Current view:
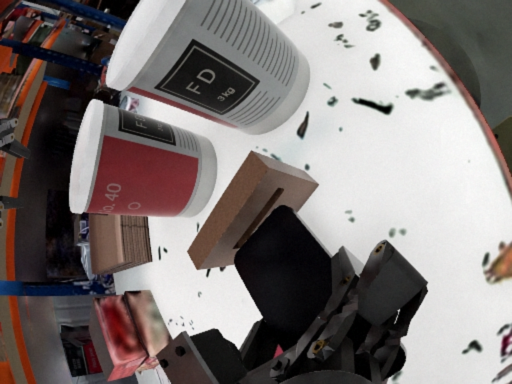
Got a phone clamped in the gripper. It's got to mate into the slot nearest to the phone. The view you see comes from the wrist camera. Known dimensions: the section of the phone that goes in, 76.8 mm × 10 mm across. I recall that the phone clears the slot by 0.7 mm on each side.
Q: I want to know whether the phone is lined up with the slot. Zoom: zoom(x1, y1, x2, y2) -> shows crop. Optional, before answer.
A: zoom(180, 140, 360, 320)
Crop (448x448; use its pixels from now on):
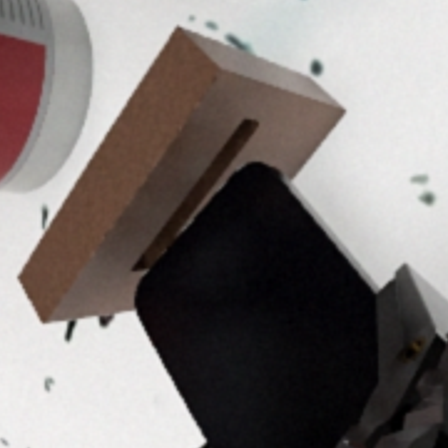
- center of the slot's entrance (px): x=192, y=201
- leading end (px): x=193, y=227
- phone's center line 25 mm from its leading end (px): x=227, y=278
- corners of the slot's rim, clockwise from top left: x=244, y=117, x=262, y=121, x=148, y=269, x=129, y=271
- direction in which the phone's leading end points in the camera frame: [-0.45, -0.61, 0.65]
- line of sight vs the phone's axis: 58 degrees
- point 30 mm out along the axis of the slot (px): x=239, y=260
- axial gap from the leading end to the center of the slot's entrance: 8.9 mm
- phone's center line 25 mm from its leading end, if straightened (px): x=233, y=278
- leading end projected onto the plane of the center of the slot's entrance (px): x=180, y=210

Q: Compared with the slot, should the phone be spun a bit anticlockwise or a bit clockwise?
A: anticlockwise

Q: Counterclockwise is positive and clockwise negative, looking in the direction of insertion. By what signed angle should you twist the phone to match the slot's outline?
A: +5°

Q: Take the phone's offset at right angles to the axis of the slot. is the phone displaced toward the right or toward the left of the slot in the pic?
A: toward the left

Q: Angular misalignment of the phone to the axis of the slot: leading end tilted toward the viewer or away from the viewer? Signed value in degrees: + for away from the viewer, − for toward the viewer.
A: 7
